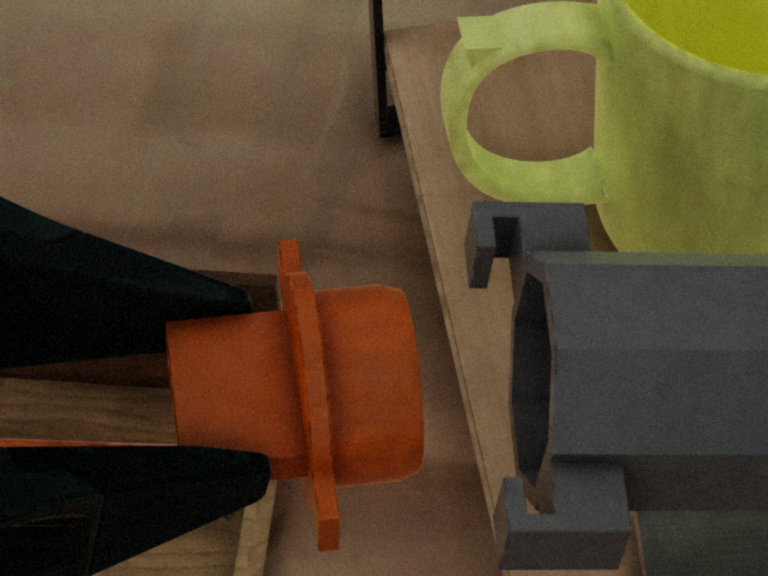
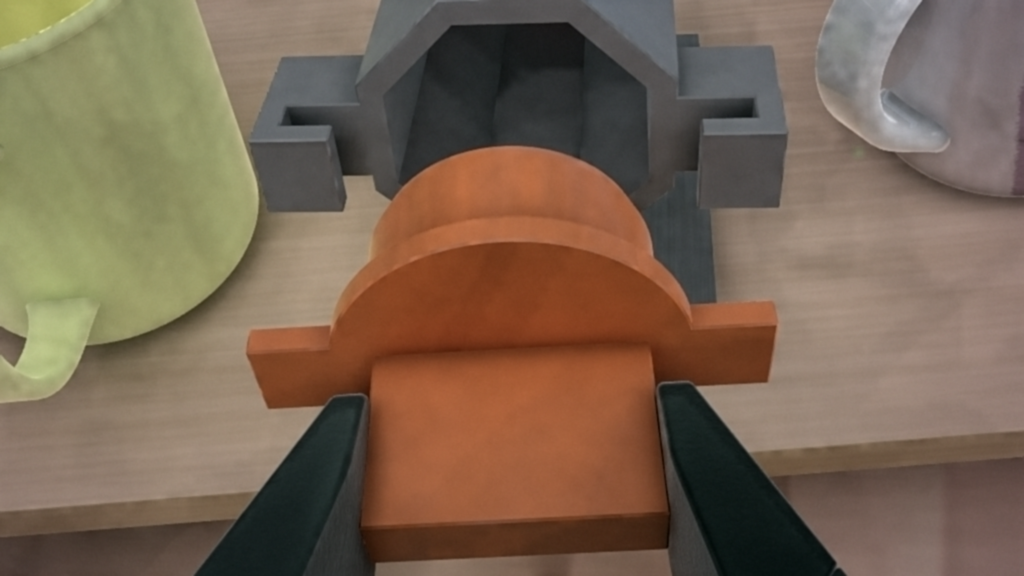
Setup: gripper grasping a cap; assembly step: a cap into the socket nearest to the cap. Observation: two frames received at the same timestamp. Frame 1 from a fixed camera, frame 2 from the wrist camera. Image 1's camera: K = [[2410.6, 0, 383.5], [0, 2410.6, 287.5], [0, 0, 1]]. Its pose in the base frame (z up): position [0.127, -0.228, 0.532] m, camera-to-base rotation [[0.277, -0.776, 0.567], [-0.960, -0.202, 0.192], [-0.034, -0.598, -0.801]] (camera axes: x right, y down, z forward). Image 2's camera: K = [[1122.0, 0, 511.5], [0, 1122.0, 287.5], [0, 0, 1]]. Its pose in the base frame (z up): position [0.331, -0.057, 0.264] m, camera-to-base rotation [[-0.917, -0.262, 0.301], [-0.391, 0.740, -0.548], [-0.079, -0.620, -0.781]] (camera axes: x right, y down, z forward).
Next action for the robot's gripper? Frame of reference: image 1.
Tilt the cap's tail end 6 degrees toward the top of the picture, pivoting on its leading end. Then slide it straight in.
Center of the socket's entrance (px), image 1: (530, 379)
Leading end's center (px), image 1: (409, 380)
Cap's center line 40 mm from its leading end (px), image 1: (204, 401)
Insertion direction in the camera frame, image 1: [0.99, 0.01, 0.12]
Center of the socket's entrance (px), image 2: (518, 139)
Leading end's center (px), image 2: (510, 243)
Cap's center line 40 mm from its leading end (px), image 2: (515, 493)
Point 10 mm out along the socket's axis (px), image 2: (514, 179)
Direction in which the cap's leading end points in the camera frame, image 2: [-0.02, -0.74, 0.67]
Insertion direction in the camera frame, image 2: [0.07, -0.69, 0.72]
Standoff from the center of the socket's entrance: 0.0238 m
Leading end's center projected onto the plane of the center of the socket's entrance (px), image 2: (521, 140)
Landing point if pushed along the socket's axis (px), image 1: (530, 381)
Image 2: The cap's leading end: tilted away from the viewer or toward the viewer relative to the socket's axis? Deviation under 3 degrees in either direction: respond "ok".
Toward
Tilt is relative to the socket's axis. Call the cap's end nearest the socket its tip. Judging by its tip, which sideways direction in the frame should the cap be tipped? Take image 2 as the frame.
Right
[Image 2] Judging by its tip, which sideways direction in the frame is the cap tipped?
Left
